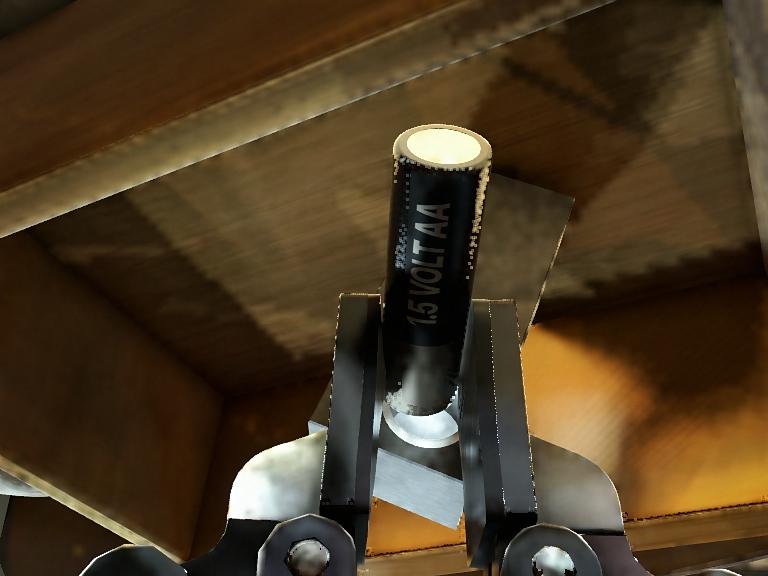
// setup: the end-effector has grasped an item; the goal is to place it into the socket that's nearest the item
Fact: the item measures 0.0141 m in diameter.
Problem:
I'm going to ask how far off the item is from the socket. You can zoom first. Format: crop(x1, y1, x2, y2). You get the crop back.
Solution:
crop(220, 50, 620, 450)
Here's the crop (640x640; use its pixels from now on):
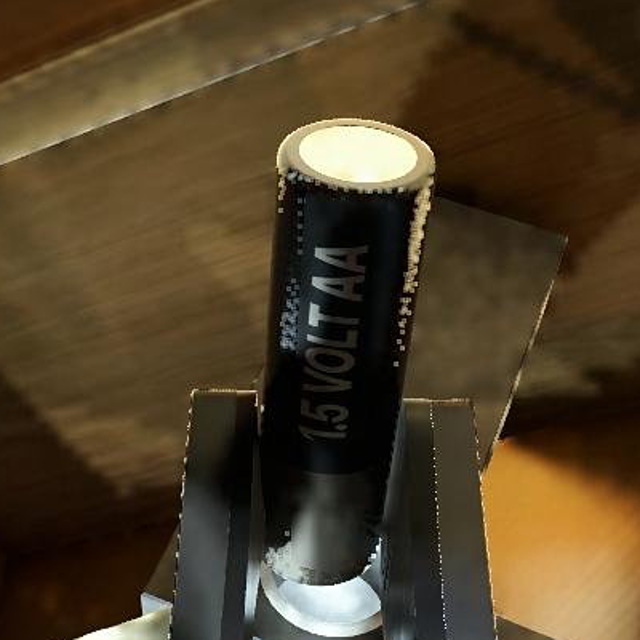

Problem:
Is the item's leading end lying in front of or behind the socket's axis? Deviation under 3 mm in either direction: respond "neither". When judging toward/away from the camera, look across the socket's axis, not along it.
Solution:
neither

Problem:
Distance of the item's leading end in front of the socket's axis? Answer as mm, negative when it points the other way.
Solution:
0.4

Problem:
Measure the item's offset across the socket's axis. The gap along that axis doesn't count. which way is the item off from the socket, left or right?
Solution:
left

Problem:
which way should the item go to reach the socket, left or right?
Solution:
right

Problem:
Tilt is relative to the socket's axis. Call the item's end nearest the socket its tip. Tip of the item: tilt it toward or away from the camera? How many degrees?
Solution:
Away, 15°

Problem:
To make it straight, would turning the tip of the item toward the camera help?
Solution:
No
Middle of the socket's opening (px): (335, 565)
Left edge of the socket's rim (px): (272, 555)
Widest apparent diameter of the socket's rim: 128 px
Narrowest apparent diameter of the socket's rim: 113 px
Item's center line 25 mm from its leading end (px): (333, 378)
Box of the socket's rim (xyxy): [271, 510, 398, 624]
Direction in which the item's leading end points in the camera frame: [-0.05, 0.78, 0.63]
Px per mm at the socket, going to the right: 8.6
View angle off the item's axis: 43 deg
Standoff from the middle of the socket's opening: 3.8 mm
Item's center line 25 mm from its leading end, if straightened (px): (330, 425)
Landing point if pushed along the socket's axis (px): (312, 565)
